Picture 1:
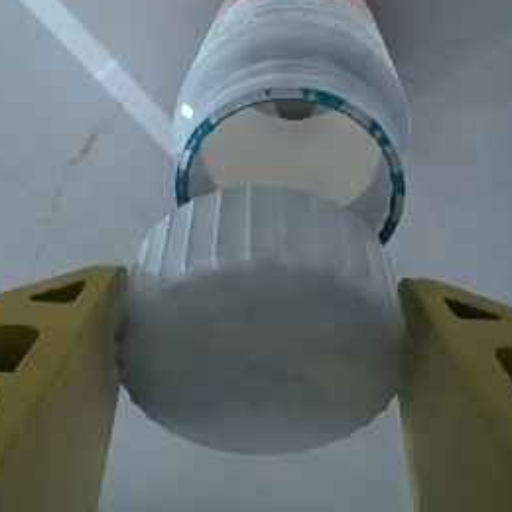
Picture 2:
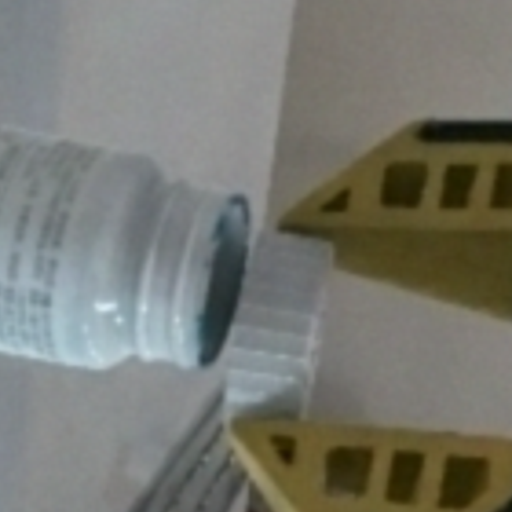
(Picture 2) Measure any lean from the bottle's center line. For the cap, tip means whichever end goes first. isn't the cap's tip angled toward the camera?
yes

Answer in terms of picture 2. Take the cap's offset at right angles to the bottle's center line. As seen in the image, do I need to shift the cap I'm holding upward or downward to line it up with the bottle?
upward

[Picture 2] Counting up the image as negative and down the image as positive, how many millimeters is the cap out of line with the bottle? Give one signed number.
+8.8 mm

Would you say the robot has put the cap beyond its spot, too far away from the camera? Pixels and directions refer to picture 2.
Yes

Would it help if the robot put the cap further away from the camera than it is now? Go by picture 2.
No

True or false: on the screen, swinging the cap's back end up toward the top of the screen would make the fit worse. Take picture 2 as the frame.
True
